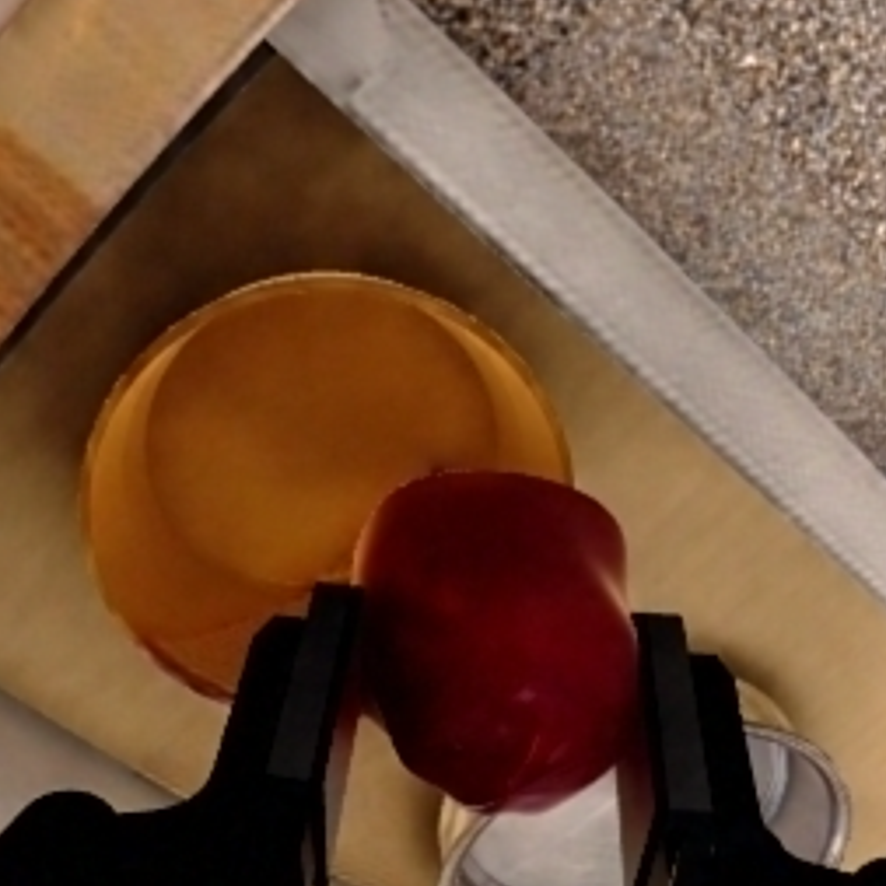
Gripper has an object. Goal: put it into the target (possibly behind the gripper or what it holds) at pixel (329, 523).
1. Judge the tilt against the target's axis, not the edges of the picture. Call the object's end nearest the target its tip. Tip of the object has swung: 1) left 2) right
2
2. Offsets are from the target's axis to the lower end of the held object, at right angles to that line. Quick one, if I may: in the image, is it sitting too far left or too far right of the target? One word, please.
right
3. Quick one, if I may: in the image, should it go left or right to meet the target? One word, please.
left
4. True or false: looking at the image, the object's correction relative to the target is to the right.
False
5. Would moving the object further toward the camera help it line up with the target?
Yes
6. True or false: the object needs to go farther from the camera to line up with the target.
False
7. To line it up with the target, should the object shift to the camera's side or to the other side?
the camera's side
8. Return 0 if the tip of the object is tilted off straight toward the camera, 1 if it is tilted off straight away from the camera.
0
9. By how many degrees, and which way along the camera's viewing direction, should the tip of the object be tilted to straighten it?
9.0° away from the camera
